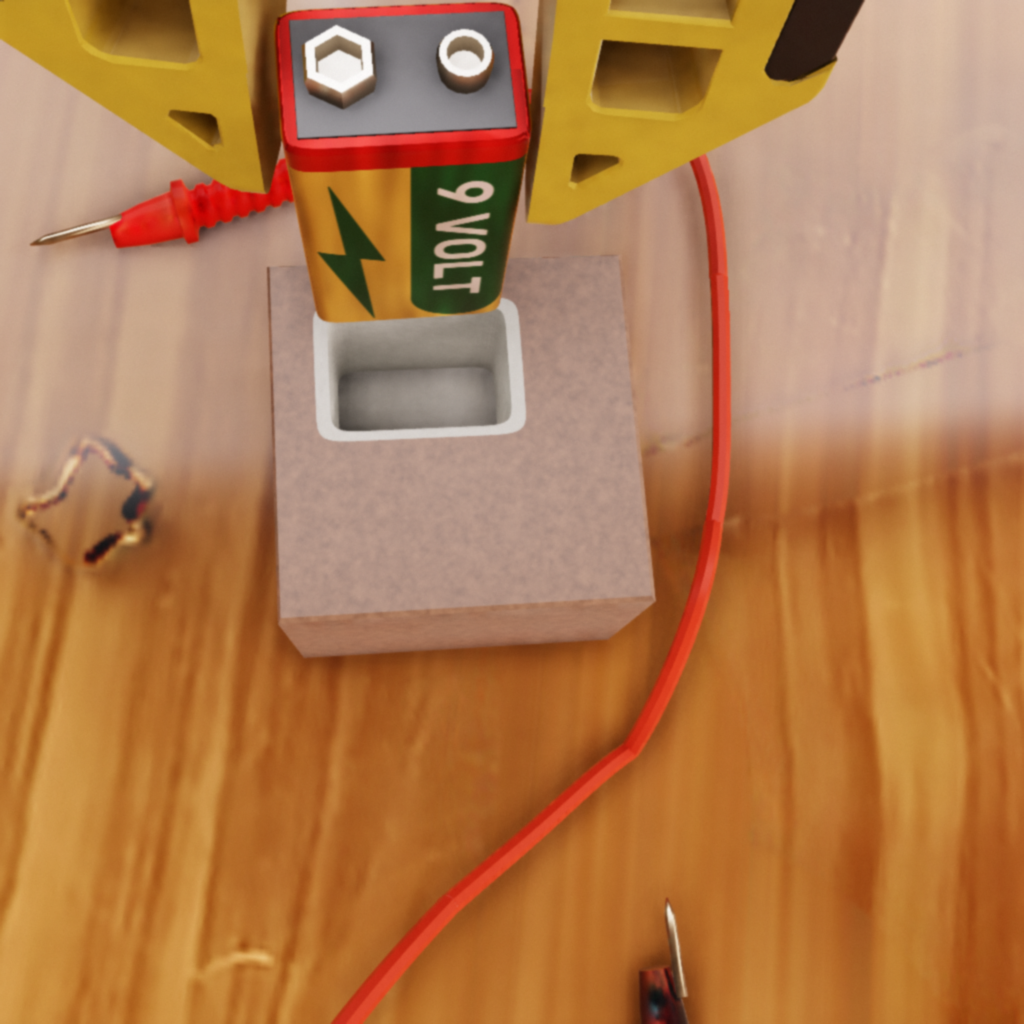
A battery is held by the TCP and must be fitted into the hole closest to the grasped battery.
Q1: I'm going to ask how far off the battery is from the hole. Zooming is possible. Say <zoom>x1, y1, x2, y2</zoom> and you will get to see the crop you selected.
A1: <zoom>30, 0, 660, 630</zoom>
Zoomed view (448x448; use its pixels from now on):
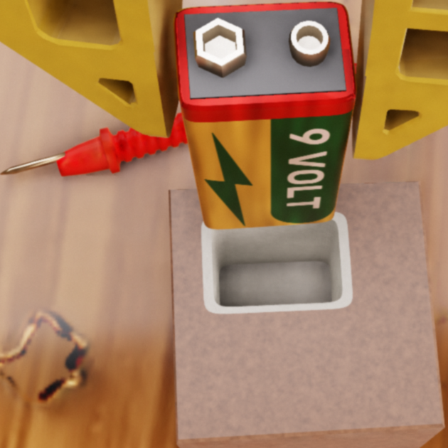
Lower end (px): [266, 187]
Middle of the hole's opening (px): [276, 261]
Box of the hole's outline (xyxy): [210, 217, 343, 307]
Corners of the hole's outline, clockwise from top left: [210, 221], [337, 217], [343, 301], [214, 307]
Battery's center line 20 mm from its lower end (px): [266, 138]
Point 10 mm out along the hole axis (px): [277, 245]
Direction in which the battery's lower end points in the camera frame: [-0.08, 0.21, 0.97]
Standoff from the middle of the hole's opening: 33 mm
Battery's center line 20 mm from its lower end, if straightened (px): [266, 137]
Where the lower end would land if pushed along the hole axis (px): [267, 249]

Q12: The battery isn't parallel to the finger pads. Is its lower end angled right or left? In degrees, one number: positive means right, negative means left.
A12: 0

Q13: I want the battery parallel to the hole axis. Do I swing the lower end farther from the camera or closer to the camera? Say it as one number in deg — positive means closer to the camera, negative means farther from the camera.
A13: +1

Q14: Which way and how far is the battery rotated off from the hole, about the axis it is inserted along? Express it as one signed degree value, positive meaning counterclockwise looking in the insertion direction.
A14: +2°

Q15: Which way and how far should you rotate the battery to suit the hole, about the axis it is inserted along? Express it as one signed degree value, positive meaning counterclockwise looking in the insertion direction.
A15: -2°

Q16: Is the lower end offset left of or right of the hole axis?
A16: Left

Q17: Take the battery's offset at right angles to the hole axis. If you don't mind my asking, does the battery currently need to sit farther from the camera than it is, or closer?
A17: closer

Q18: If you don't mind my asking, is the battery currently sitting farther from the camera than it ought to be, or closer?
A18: farther

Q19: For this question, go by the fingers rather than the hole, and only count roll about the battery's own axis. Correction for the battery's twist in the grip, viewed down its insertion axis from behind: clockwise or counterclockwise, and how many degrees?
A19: Clockwise 9°

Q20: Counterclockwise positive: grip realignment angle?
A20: -9°
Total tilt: 1 degree
